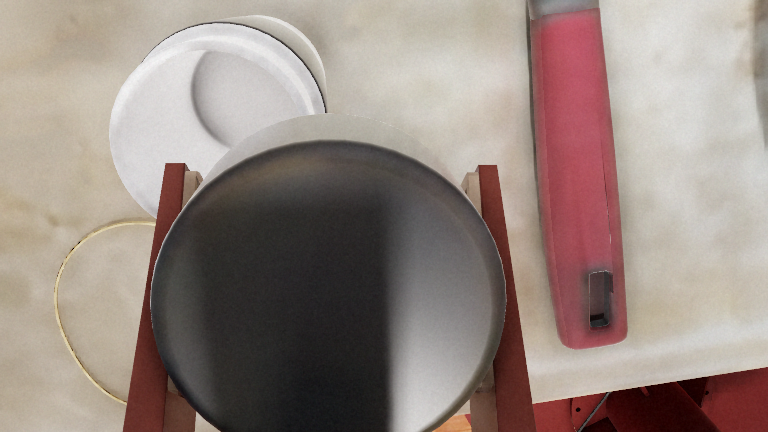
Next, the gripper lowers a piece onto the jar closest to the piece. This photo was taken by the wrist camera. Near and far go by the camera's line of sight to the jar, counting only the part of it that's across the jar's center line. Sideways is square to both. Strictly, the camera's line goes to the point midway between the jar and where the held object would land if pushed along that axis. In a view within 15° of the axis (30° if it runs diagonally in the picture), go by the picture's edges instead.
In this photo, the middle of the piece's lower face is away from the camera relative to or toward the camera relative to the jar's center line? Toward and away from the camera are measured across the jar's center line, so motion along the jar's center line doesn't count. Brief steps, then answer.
Leading end at [332, 257], jar at [212, 145]
Gap along the axis ≈ 29.4 mm
Pushed straight on, it lands at [332, 206]
Its miss has a component of 19.6 px away from the camera
Scale that way ≈ 4.55 px/mm
Offset = 19.6 / 4.55 = 4.3 mm
Answer: Away

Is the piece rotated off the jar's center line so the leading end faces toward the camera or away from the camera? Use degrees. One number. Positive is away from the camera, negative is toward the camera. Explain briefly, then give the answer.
If it were straight, the piece would be seen about 22° from end-on
It's seen about 23° from end-on
Its rear end leans 23 - 22 = 1° away from the camera, so its leading end points toward the camera
Answer: -1
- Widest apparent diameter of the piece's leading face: 292 px
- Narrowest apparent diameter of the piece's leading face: 269 px
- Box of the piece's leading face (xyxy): [184, 112, 475, 382]
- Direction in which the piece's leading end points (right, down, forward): [-0.08, -0.32, 0.94]
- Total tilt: 0 deg
